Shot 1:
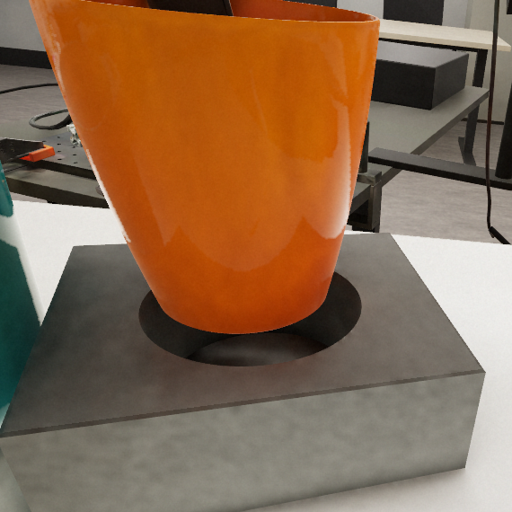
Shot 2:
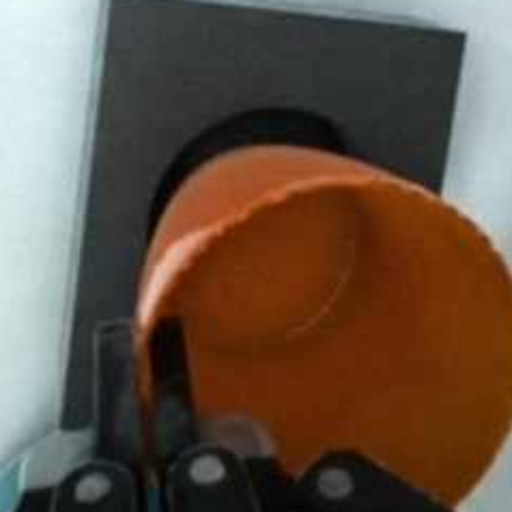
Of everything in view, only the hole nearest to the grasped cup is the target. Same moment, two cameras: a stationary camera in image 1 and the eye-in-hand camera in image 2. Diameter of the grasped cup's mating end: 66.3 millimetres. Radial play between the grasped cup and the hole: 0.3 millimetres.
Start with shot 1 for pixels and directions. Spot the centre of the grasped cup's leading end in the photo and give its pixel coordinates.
(246, 291)
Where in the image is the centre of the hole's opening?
(255, 302)
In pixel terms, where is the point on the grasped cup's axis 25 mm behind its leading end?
(239, 217)
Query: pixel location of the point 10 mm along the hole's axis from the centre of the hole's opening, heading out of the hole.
(253, 274)
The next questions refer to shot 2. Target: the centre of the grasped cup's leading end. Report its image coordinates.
(255, 238)
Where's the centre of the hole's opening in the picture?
(271, 228)
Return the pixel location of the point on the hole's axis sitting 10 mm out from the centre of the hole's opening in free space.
(280, 241)
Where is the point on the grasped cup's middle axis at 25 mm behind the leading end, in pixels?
(276, 273)
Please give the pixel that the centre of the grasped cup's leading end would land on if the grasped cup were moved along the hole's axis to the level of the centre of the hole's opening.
(254, 236)
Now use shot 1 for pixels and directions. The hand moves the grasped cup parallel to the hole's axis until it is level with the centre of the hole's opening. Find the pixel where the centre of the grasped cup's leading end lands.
(246, 295)
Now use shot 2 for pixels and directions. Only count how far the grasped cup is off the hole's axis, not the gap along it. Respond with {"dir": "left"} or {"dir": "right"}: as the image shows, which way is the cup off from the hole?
{"dir": "left"}
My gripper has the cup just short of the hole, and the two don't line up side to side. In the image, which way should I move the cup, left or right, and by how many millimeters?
Right, 4.8 mm
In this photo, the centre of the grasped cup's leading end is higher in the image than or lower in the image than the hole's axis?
lower
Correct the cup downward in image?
No
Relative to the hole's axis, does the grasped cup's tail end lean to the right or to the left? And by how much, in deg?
0 degrees
